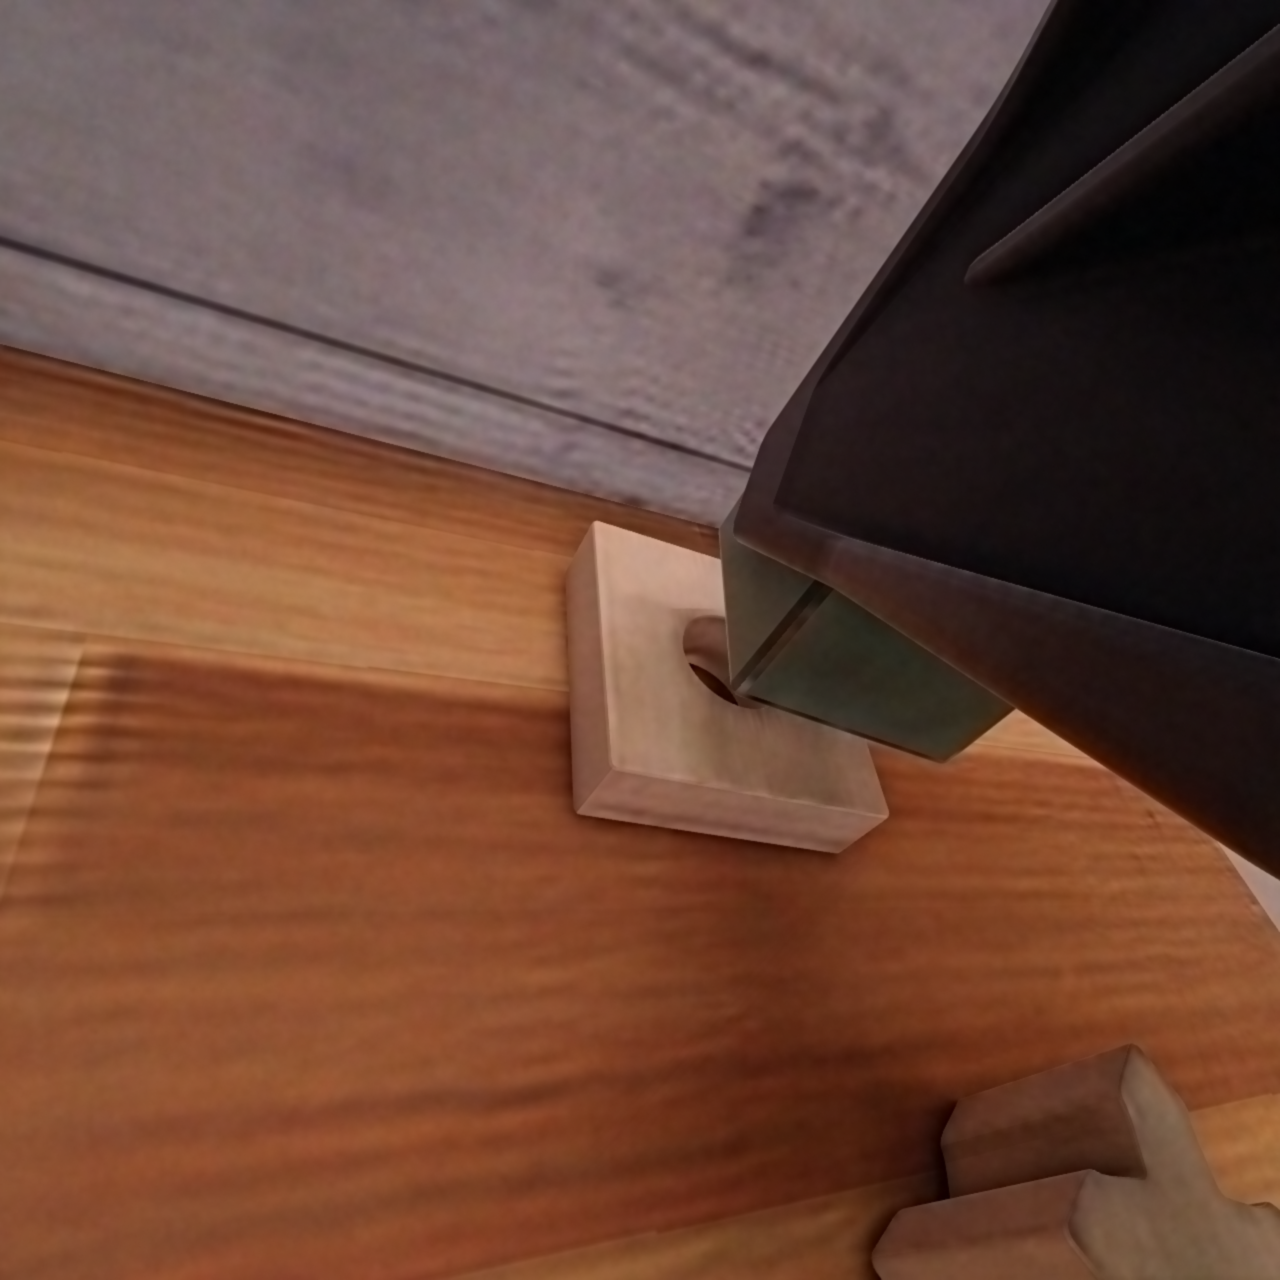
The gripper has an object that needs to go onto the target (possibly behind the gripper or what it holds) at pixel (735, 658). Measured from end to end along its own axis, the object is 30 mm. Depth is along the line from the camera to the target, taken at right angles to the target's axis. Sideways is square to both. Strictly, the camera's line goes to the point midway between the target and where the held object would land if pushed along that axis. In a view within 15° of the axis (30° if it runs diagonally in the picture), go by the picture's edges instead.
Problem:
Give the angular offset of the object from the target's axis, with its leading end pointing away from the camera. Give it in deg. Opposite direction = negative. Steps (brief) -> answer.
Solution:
If it were straight, the object would be seen about 57° from end-on
It's seen about 58° from end-on
Its upper end leans 58 - 57 = 1° farther from the camera, so its leading end points closer to the camera
Answer: -1
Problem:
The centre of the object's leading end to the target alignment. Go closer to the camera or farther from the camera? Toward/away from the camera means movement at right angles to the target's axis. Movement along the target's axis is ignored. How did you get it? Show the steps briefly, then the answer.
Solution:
Leading end at (822, 642), target at (735, 658)
Gap along the axis ≈ 15.0 mm
Pushed straight on, it lands at (758, 710)
Its miss has a component of 23.4 px closer to the camera
Scale that way ≈ 4.45 px/mm
Offset = 23.4 / 4.45 = 5.3 mm
Answer: farther
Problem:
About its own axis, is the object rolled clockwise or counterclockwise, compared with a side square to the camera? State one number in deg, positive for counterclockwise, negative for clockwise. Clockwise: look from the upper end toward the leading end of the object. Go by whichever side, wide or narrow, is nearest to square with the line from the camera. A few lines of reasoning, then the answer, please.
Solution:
Across its leading end, its midline runs from (719, 604) to (917, 678)
Square to the camera, that would run from (735, 566) to (915, 724)
So it's rolled about 35° counterclockwise
Answer: 35
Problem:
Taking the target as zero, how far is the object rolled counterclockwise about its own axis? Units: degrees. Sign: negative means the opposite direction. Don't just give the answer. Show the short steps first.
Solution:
Across its leading end, its midline runs from (719, 604) to (917, 678)
Matched to the target, that would run from (721, 616) to (913, 666)
So it's rolled about 8° clockwise
Answer: -8
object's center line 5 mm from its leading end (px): (847, 616)
